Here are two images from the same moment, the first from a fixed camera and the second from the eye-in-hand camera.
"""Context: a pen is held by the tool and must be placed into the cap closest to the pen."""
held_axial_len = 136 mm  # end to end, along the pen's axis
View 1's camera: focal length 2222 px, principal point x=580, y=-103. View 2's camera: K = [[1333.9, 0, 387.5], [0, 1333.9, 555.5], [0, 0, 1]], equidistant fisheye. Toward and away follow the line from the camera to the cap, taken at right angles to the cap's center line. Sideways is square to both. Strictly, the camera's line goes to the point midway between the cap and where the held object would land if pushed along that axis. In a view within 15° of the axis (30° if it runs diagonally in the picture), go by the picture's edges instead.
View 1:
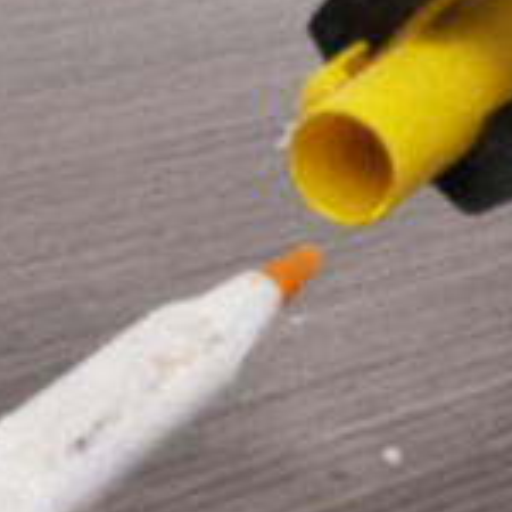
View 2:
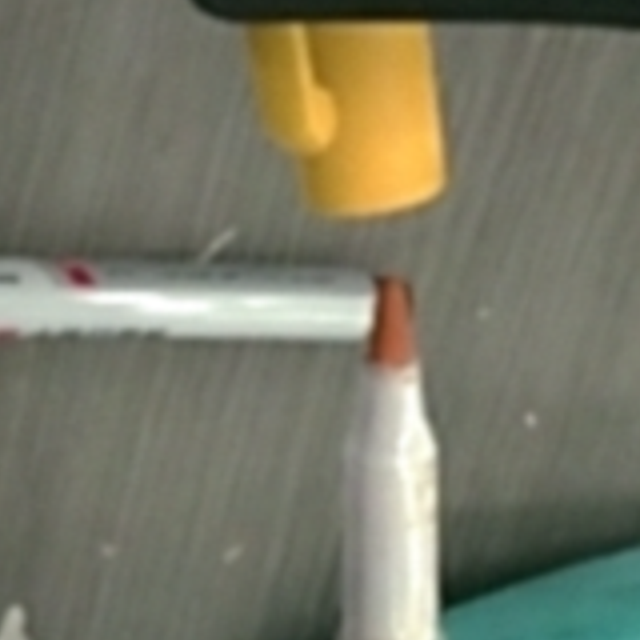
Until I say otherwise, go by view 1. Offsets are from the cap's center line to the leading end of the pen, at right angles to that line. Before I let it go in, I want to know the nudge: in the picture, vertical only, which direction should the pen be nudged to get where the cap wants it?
Up
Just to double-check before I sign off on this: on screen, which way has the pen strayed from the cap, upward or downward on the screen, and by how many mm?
Downward, 4 mm
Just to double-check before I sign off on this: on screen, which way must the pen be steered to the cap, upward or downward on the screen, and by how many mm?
Upward, 4 mm
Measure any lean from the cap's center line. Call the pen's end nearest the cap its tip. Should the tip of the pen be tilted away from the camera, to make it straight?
Yes
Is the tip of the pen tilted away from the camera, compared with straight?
No
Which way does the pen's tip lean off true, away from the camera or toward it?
Toward
